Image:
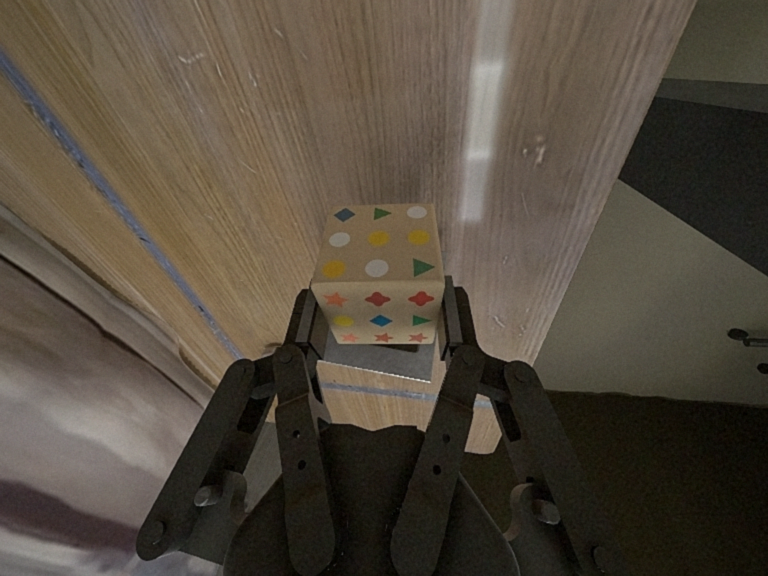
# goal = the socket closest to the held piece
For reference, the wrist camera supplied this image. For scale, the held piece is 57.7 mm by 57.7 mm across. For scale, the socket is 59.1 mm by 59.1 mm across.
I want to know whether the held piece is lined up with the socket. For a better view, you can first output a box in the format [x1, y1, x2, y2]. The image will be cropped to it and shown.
[290, 230, 470, 410]
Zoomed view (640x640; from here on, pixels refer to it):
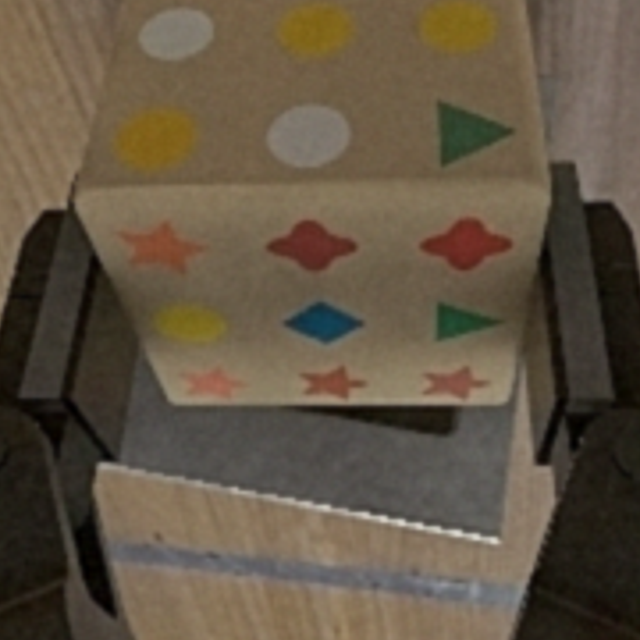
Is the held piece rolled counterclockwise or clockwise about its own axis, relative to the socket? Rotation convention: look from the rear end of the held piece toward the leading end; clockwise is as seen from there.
counterclockwise
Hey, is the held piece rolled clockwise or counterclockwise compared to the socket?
counterclockwise
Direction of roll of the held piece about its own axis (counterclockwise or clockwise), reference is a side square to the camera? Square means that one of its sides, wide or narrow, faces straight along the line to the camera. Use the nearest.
clockwise
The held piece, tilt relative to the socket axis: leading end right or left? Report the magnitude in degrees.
3° right
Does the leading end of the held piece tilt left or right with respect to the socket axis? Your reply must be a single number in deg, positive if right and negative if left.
+3
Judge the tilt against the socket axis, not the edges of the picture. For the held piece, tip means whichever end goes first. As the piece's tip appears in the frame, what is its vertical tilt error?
Tip tilted down
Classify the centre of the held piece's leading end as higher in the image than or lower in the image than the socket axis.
lower
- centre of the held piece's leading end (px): (341, 265)
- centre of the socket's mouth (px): (342, 275)
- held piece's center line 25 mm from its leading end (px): (332, 180)
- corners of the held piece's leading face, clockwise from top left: (207, 151), (485, 145), (509, 408), (168, 407)
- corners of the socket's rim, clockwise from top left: (236, 125), (497, 168), (457, 439), (179, 387)
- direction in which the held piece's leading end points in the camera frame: [0.07, 0.60, 0.80]
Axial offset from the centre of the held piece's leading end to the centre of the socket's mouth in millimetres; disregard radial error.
Unclear when looking along the axis: probably 14 to 35 mm. A side view would settle it.
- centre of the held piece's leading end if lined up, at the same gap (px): (339, 249)
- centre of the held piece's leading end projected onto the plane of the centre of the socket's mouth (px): (343, 289)
